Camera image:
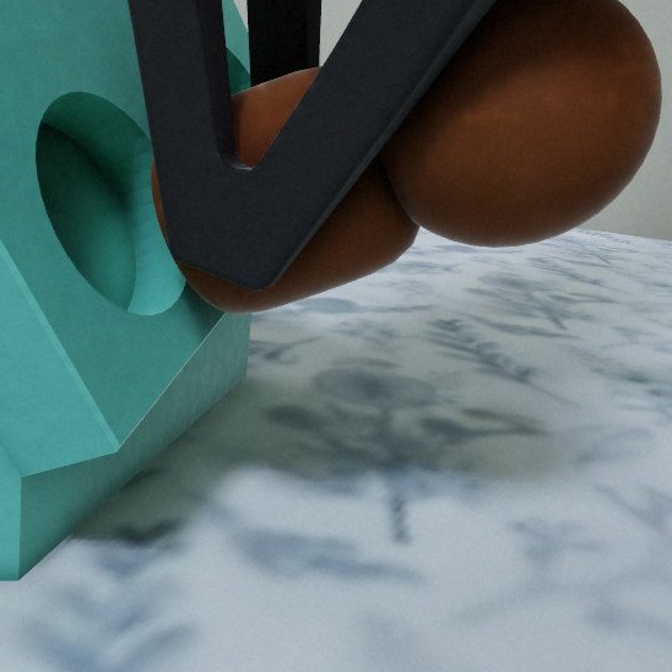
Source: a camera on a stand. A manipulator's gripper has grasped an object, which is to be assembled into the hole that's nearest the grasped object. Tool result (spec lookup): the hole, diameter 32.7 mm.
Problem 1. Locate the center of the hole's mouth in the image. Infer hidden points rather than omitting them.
x=121, y=203
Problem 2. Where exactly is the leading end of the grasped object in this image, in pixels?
x=203, y=221
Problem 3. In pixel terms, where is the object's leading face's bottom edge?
x=238, y=312
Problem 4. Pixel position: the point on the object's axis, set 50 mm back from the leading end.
x=524, y=107
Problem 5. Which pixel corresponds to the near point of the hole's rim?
x=52, y=226
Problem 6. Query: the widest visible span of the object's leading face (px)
198 px
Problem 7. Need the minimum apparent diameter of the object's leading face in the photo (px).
86 px
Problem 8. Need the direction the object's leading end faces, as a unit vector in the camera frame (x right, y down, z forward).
[-0.89, 0.27, 0.36]
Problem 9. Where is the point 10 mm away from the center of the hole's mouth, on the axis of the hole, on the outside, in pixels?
x=179, y=179
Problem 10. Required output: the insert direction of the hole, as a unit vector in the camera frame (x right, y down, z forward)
[-0.87, 0.28, 0.40]
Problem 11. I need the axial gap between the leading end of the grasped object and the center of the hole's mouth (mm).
3.8 mm
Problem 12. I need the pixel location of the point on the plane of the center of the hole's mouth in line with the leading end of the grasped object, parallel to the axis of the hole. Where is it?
x=183, y=229
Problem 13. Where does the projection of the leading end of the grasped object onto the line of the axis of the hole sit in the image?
x=143, y=194
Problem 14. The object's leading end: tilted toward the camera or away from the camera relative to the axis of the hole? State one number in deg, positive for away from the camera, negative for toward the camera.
-2.4
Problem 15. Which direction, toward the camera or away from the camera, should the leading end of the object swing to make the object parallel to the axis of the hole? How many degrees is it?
away, 2.4°
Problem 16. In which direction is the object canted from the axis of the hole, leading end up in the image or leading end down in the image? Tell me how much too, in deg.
up, 1.3°
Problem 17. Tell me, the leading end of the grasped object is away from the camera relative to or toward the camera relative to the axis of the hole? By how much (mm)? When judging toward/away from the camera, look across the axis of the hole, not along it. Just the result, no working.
away, 13.5 mm
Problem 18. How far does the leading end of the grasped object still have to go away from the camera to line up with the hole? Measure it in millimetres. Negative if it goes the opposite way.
-13.5
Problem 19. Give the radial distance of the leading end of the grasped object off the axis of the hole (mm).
15.1 mm
